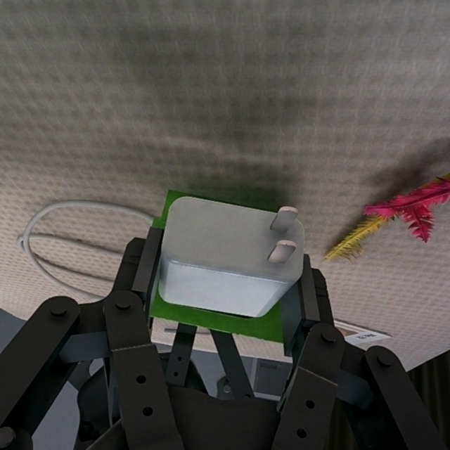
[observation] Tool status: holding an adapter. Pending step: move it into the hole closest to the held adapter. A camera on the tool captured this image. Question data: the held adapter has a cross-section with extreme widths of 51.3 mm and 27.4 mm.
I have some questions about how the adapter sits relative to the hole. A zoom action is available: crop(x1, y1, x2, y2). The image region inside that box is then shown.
crop(120, 210, 320, 410)
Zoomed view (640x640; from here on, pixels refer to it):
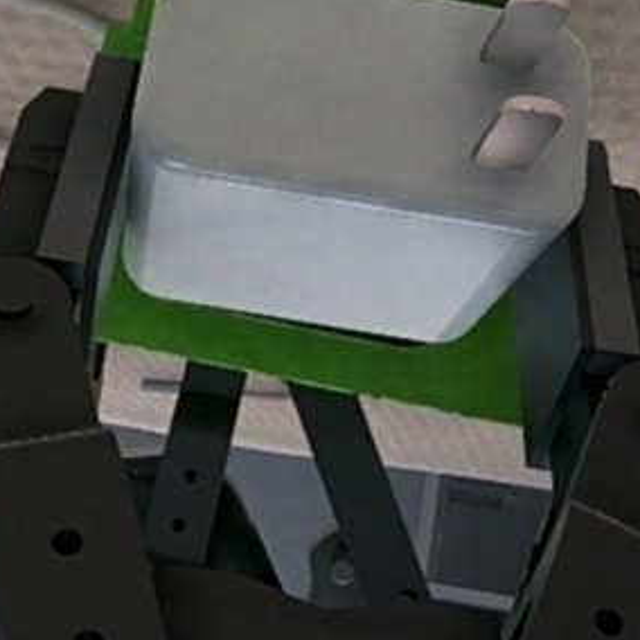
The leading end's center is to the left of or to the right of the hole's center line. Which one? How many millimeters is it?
0.0 mm
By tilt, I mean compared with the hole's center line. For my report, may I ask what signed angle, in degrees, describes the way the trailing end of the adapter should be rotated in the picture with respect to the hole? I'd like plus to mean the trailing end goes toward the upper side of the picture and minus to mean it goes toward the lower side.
-17°
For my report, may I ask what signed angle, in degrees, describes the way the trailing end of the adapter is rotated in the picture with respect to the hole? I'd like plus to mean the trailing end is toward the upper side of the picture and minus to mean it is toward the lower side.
+17°
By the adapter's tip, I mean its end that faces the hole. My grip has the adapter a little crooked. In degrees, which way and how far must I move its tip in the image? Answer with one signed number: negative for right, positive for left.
-6°
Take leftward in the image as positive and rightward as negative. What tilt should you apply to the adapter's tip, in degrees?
-6°
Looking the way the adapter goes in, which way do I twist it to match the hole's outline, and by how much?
Clockwise, 3°
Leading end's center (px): (308, 231)
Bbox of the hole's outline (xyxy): [114, 104, 491, 362]
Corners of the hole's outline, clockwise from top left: (157, 104), (491, 175), (456, 362), (114, 291)
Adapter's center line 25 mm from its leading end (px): (335, 170)
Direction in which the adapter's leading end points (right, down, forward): [-0.16, 0.43, 0.89]
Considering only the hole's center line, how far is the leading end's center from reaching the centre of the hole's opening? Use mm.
Unclear from nearly end-on: about 5 to 28 mm. A side view would help.
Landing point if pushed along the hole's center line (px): (305, 233)
